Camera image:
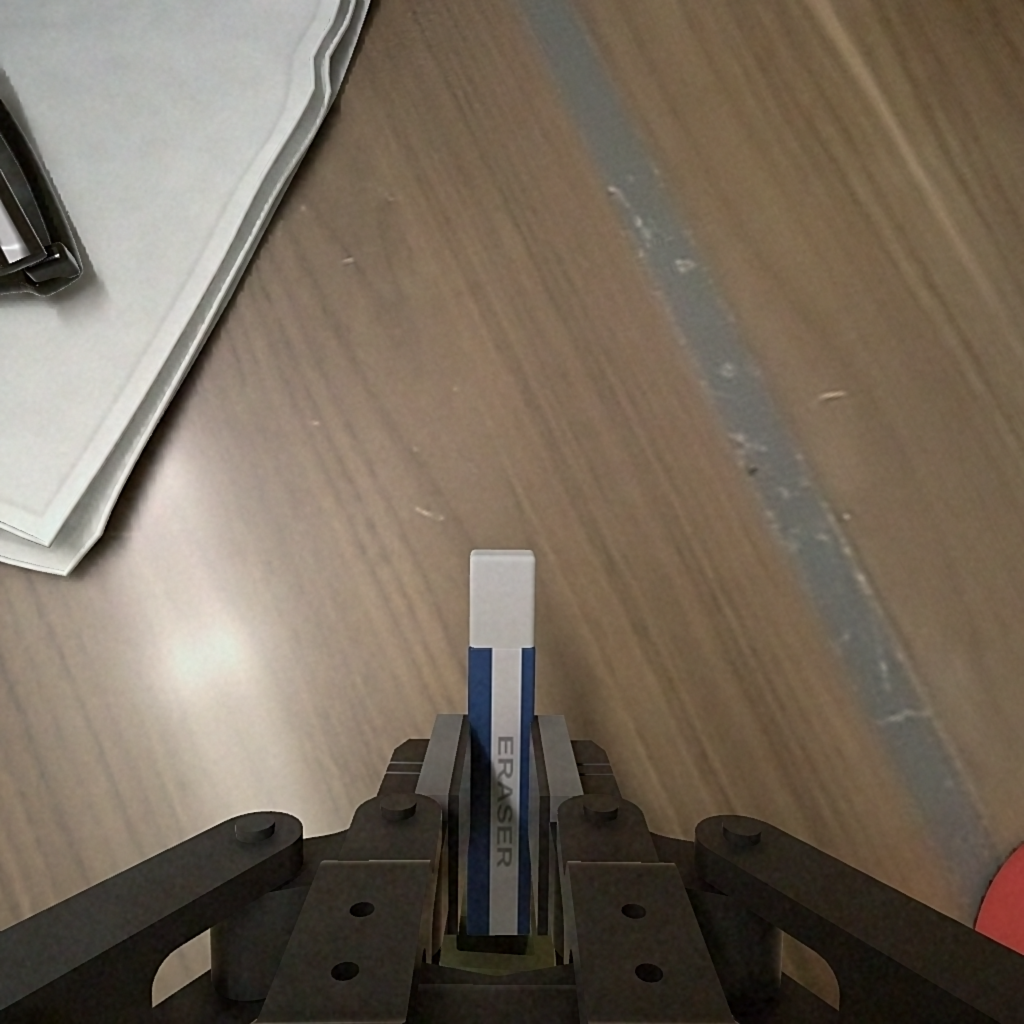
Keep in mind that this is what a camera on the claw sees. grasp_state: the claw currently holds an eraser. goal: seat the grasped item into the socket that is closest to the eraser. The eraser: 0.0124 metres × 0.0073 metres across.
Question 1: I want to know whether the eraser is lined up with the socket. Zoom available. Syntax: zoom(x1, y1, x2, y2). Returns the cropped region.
zoom(280, 694, 610, 1024)
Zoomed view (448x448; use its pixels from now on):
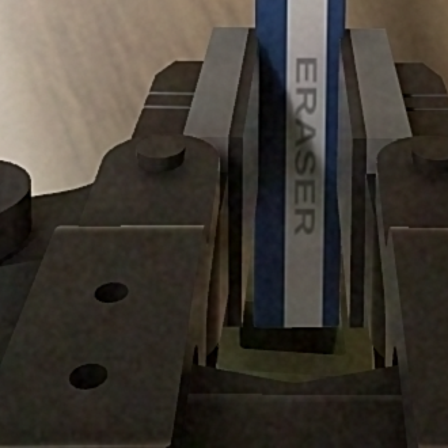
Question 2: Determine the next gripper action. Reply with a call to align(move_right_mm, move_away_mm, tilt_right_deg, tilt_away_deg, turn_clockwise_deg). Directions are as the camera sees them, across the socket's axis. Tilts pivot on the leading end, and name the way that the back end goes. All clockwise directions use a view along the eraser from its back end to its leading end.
align(-0.4, 1.8, 7, 1, -2)
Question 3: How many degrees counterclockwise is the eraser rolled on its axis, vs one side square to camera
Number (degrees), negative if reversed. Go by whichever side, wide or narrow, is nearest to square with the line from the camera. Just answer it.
1
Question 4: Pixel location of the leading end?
(296, 312)
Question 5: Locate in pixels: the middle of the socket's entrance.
(291, 327)
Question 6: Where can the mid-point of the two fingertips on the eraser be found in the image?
(298, 114)
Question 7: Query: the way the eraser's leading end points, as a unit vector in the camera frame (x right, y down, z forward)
[-0.01, 0.99, 0.14]
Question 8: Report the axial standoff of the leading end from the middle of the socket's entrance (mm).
4
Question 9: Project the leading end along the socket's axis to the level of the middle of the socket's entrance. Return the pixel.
(293, 336)
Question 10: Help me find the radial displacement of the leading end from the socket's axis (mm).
2
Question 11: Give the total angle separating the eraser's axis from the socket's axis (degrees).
7
